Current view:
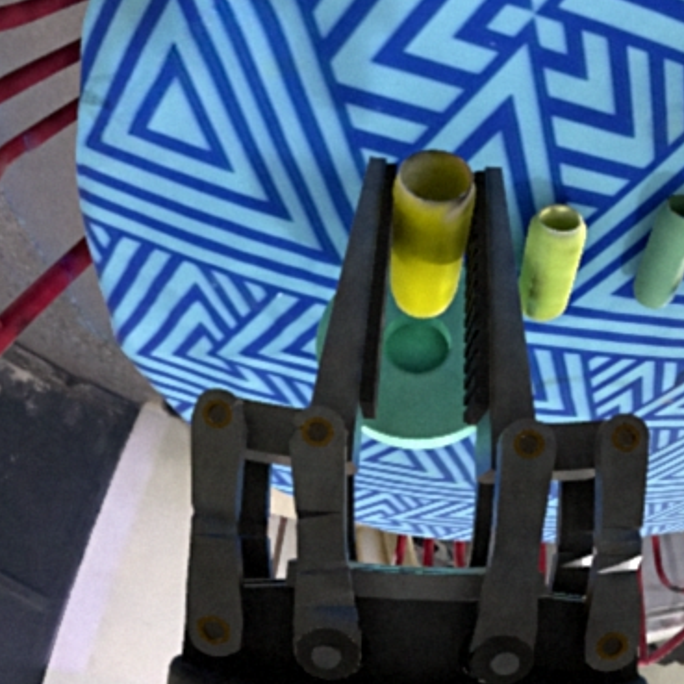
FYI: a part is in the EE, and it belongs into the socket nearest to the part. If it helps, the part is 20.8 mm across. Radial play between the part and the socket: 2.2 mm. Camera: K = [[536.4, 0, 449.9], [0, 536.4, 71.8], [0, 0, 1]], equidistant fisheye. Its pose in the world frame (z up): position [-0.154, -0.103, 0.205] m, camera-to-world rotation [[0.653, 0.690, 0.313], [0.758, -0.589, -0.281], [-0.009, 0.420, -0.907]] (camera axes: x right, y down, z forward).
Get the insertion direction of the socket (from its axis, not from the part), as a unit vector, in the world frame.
[0.70, -0.66, -0.28]

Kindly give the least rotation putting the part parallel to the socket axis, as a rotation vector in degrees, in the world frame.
[4, 3, 3]

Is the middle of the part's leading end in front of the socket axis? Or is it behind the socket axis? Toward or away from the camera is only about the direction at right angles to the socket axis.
Behind

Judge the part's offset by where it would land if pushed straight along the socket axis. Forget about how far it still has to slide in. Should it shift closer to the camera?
Yes

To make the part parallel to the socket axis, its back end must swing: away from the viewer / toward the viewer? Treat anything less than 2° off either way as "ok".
Toward

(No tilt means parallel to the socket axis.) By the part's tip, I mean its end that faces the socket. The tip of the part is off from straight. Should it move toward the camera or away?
away

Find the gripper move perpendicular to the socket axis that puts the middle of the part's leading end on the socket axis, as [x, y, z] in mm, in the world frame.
[-0.2, -2.5, 5.5]

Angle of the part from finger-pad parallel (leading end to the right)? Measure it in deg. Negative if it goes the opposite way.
0.0

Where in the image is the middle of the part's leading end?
(422, 293)

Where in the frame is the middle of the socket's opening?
(416, 342)

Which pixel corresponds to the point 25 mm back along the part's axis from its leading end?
(427, 250)

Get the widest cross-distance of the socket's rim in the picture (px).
68

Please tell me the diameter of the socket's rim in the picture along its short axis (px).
61

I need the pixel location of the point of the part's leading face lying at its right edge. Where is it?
(450, 293)

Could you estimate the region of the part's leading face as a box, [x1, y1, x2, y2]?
[394, 269, 450, 317]

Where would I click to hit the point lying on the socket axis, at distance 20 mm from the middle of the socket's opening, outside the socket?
(415, 322)

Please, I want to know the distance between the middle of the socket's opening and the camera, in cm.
20.5 cm

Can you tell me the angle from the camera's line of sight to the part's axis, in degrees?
30.1

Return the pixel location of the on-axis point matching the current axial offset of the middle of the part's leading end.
(415, 308)

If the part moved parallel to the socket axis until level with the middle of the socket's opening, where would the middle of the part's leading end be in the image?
(422, 328)

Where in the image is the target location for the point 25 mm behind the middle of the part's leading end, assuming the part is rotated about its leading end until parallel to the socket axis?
(422, 256)

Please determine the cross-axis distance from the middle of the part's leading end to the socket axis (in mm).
6
